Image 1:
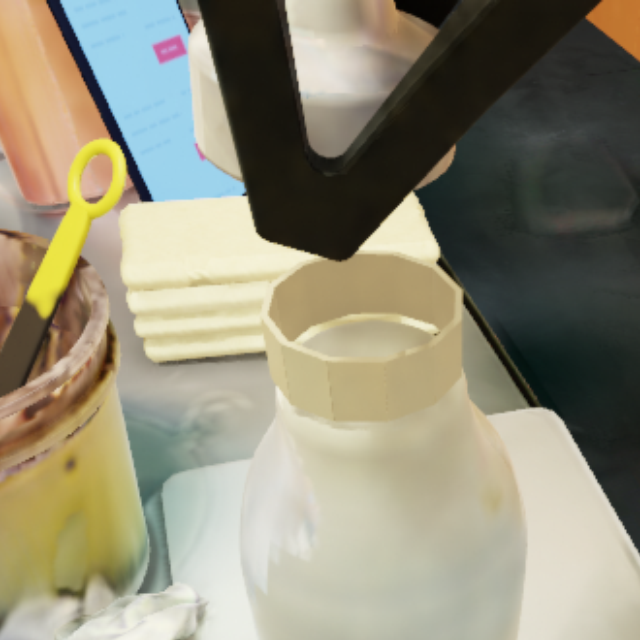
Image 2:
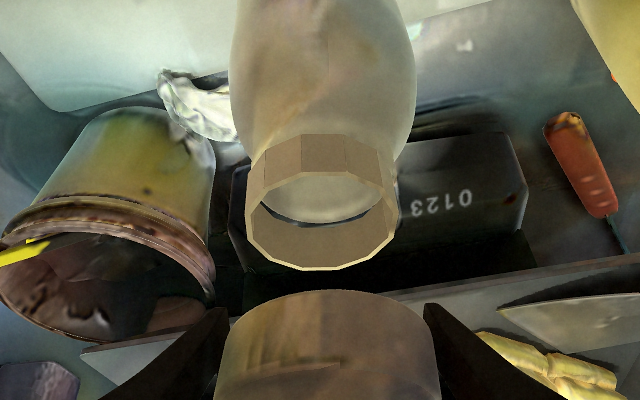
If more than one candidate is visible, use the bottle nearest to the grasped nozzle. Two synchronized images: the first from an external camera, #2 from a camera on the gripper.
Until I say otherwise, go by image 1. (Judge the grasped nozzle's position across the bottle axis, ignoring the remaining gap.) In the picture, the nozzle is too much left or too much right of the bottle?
Too much left
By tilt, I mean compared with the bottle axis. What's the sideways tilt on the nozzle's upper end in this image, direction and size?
Right, 5°
